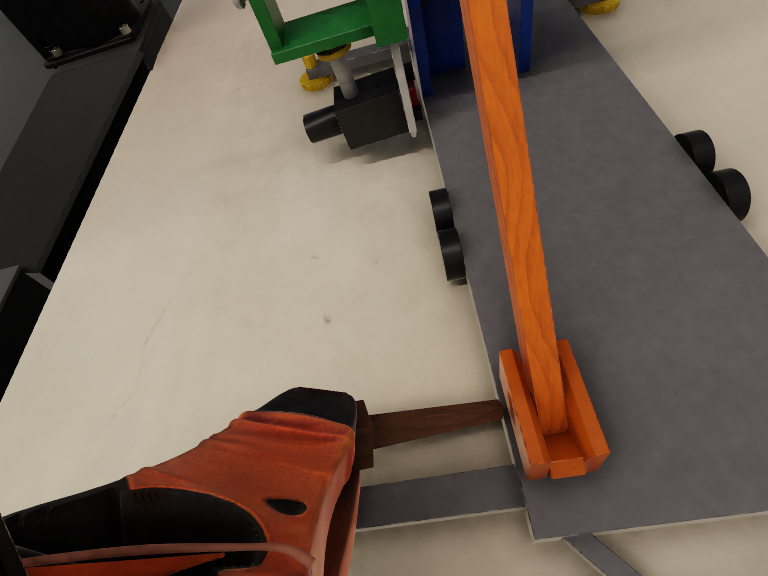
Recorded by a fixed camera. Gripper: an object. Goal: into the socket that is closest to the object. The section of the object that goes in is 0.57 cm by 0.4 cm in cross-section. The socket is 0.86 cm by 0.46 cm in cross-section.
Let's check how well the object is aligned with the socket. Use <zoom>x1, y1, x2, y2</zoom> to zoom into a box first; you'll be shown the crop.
<zoom>400, 300, 560, 460</zoom>
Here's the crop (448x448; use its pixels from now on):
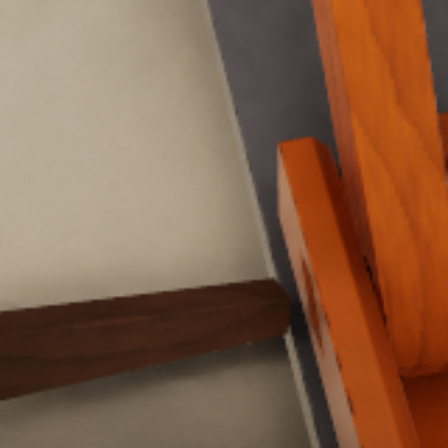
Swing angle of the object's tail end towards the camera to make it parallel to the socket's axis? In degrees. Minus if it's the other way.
-21.4
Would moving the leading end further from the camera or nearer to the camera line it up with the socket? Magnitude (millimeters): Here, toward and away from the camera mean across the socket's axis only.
Unclear from this view: somewhere between 5.0 mm nearer and 10.0 mm further. A closer look or another angle would help.
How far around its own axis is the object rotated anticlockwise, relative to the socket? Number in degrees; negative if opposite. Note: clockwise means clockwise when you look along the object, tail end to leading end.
-6.9
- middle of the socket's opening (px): (313, 303)
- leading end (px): (281, 305)
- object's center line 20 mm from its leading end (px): (103, 337)
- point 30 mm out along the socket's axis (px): (36, 352)
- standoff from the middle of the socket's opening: 3.3 mm
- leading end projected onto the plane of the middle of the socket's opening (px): (312, 300)
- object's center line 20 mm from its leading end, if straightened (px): (96, 339)
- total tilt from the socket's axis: 21.4°
